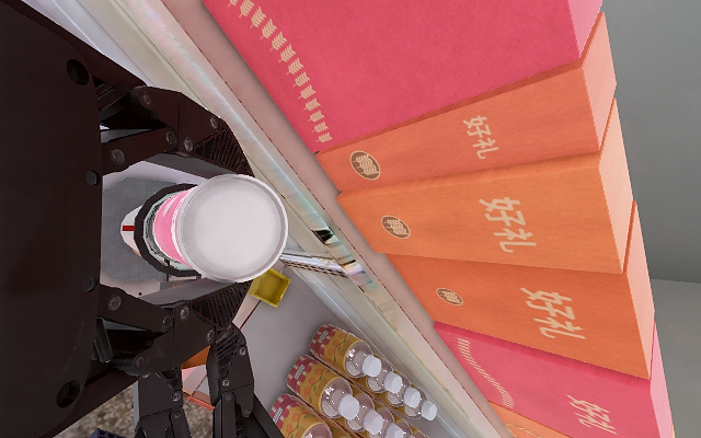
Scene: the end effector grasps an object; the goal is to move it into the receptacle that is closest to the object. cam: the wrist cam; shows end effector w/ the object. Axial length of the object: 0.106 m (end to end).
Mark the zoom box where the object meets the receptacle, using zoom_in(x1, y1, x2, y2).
zoom_in(110, 130, 270, 290)
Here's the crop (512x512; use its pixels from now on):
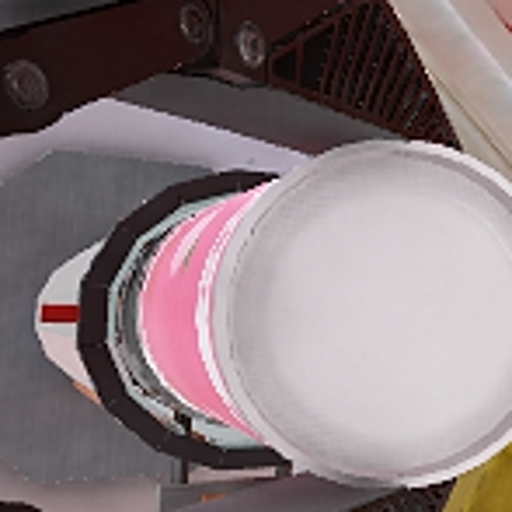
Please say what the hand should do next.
Shift the object 2.8 mm left and 2.5 mm down in the image. Then push it straight in.
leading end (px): (273, 310)
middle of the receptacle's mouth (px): (260, 319)
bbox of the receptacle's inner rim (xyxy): [110, 194, 387, 444]
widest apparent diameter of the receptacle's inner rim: 278 px
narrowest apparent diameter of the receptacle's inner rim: 250 px
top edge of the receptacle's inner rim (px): (262, 193)
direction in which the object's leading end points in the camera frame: [-0.63, 0.02, 0.77]
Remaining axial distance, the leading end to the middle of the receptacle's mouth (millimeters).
Can't tell exactly from nearly end-on: roughly 0 to 13 mm. A look from the side would settle it.
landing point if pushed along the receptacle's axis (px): (272, 310)
